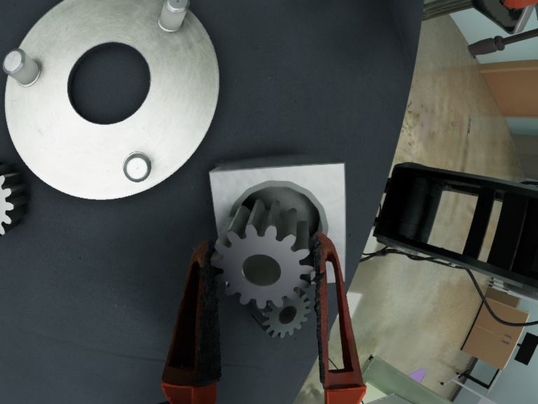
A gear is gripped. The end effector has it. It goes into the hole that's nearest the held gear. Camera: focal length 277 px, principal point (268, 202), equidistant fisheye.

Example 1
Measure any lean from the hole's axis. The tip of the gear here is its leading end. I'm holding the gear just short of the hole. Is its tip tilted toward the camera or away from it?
Toward the camera.

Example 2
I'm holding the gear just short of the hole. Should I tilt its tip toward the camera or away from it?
Away from the camera.

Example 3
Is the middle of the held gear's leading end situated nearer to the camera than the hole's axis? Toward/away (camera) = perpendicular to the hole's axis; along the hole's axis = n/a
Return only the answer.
No

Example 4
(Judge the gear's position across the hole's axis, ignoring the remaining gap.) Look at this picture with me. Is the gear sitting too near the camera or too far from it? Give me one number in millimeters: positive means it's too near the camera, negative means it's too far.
-4 mm

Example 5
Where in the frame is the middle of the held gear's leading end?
(267, 240)

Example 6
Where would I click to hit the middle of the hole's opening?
(277, 230)

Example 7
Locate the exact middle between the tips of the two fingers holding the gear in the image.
(264, 240)

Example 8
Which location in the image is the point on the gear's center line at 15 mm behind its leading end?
(264, 257)

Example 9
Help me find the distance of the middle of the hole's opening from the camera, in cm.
13.5 cm

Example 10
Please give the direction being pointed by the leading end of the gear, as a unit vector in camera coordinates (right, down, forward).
[0.10, -0.36, 0.93]

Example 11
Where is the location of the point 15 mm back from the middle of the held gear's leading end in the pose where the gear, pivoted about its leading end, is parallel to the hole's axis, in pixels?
(264, 253)
